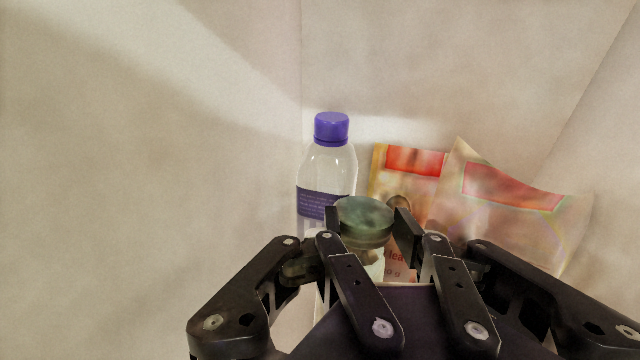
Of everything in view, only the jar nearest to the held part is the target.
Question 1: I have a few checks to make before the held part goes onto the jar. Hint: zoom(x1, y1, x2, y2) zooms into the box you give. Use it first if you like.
zoom(310, 180, 410, 280)
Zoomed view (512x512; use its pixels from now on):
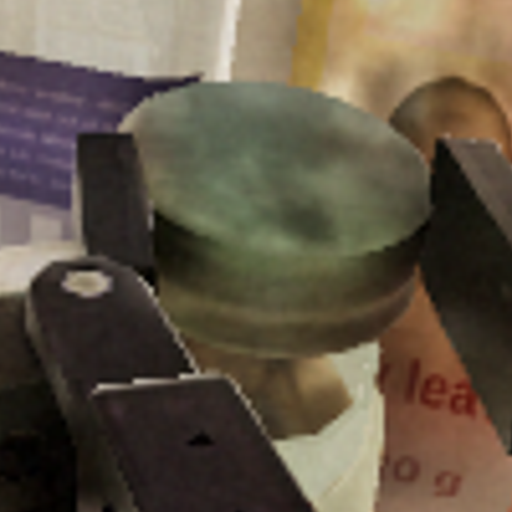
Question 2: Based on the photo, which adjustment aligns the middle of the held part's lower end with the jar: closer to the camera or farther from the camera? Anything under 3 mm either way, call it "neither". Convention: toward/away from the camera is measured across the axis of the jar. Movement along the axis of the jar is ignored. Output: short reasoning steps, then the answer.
Bottom at (255, 251), jar at (240, 339)
Gap along the axis ≈ 12.0 mm
Pushed straight on, it lands at (245, 312)
Its miss has a component of 27.3 px farther from the camera
Scale that way ≈ 5.07 px/mm
Offset = 27.3 / 5.07 = 5.4 mm
Final answer: Closer
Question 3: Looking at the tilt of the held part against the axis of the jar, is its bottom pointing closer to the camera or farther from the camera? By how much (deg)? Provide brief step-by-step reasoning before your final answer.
If it were straight, the held part would be seen about 48° from end-on
It's seen about 55° from end-on
Its back end leans 55 - 48 = 7° farther from the camera, so its bottom points closer to the camera
Final answer: 7° closer
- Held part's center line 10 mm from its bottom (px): (265, 191)
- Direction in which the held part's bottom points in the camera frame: [-0.07, 0.90, 0.42]
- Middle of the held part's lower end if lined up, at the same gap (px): (250, 277)
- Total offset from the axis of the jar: 5.4 mm
